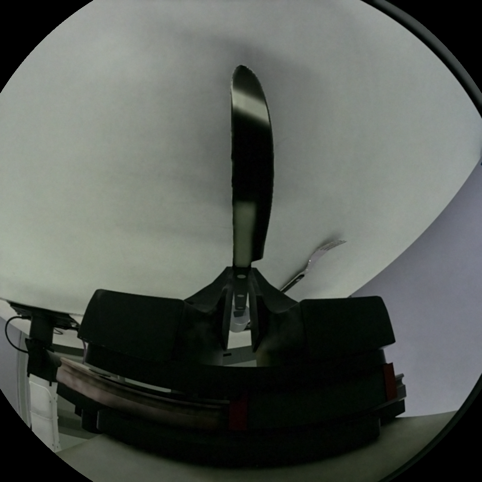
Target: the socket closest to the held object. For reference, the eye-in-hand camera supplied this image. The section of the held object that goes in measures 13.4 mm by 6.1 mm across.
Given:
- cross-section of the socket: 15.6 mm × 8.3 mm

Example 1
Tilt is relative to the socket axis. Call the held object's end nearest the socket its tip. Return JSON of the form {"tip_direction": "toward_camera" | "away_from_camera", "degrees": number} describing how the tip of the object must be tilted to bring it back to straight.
{"tip_direction": "toward_camera", "degrees": 7.6}
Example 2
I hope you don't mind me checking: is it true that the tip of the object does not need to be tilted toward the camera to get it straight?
No
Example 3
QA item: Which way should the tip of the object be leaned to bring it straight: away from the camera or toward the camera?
The tip should be leaned 7.6° toward the camera.
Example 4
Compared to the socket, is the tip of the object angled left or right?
Right.
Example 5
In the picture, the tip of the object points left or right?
right
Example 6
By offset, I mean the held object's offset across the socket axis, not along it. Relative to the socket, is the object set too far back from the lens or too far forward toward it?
Too far back from the lens, 6 mm.
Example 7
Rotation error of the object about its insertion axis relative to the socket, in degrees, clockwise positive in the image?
+13.5
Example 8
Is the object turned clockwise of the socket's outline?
Yes.
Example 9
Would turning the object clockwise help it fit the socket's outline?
No.
